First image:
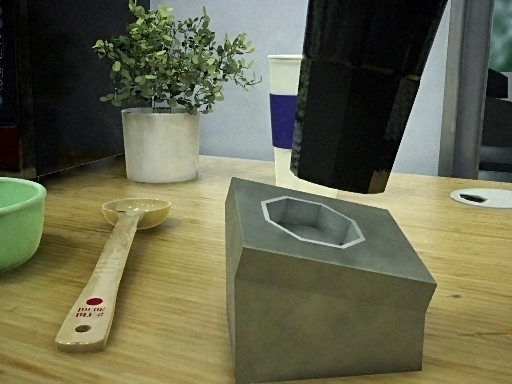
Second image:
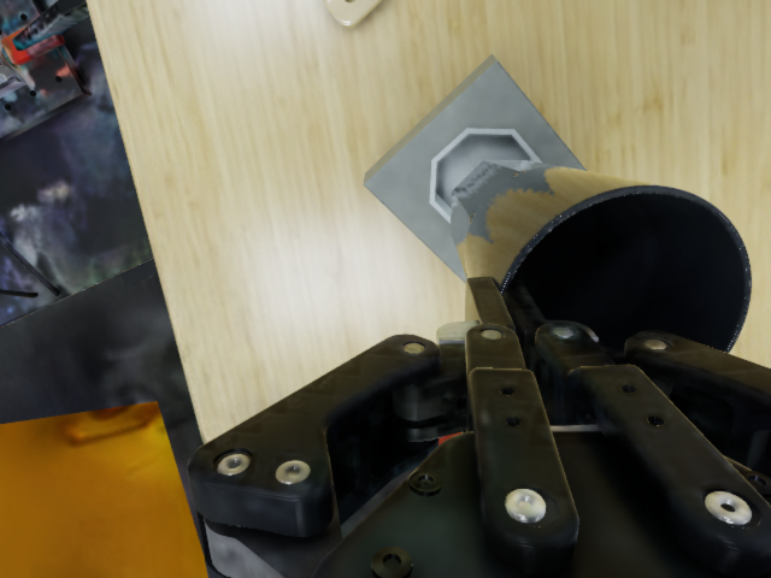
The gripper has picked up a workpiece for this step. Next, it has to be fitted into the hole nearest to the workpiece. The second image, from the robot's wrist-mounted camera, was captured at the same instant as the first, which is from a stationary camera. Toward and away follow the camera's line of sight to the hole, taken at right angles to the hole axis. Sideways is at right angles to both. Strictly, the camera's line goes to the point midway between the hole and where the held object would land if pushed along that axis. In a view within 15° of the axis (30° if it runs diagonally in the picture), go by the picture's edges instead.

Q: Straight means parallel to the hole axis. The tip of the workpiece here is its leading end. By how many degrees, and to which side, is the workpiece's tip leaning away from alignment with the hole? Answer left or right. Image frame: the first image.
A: 5 degrees, right
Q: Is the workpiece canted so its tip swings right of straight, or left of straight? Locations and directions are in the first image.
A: Right
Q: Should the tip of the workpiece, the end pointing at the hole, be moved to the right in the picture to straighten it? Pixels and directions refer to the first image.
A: No
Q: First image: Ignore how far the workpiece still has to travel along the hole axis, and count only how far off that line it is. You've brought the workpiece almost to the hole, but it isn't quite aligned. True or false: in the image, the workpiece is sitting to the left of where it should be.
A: False
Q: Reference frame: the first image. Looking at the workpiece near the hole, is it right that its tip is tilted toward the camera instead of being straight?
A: Yes
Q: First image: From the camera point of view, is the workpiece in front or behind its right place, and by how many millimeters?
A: Behind, 2.0 mm
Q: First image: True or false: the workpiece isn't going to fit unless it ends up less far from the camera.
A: True
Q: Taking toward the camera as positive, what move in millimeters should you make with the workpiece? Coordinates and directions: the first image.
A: 2.0 mm
